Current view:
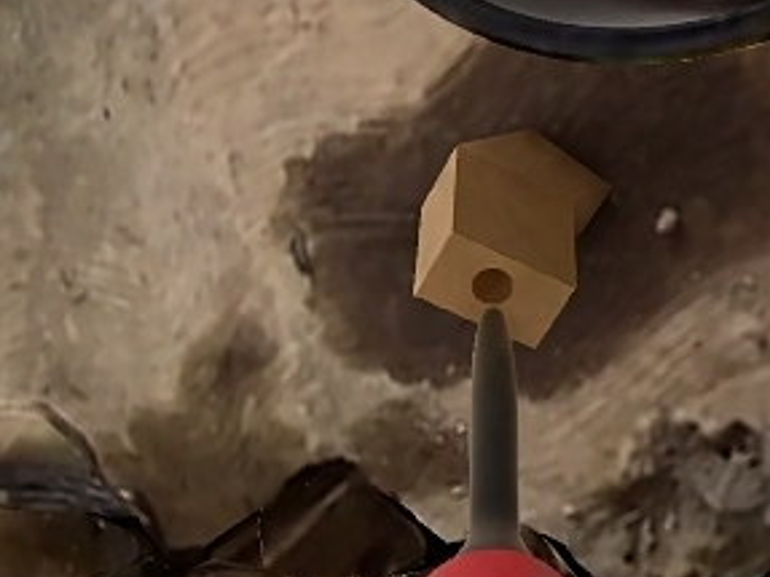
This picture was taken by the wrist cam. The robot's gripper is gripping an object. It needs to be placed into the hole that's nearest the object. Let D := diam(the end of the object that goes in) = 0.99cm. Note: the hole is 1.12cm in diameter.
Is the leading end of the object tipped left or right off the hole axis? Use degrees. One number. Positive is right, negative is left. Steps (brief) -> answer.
Leading end at (493,314)
50 mm back along its center line: (494,397)
If it were straight, that would be at (489,435)
The difference has a component of 3.1 px right
At about 4.28 px/mm, that's 3.1 / 4.28 = 0.7 mm
Its back end leans asin(0.7 / 50) = 1° that way, so its leading end points left
=> -1
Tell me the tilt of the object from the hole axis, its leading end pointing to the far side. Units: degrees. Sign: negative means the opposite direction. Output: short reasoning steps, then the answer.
If it were straight, the object would be seen about 34° from end-on
It's seen about 22° from end-on
Its back end leans 34 - 22 = 12° to the near side, so its leading end points to the far side
=> 12
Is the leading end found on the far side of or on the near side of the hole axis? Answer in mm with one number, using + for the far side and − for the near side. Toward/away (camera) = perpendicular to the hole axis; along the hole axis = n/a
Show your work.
Leading end at (493,314), hole at (492,286)
Gap along the axis ≈ 8.8 mm
Pushed straight in, it lands at (493,295)
Its miss has a component of 8.7 px to the far side
Scale that way ≈ 3.21 px/mm
Offset = 8.7 / 3.21 = 2.7 mm
=> 2.7
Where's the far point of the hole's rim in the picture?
(492,304)
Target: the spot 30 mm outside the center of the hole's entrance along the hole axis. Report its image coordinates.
(490,353)
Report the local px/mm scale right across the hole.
3.8
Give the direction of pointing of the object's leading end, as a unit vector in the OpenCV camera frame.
[0.01, -0.52, 0.86]
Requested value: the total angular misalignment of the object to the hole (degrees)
12°
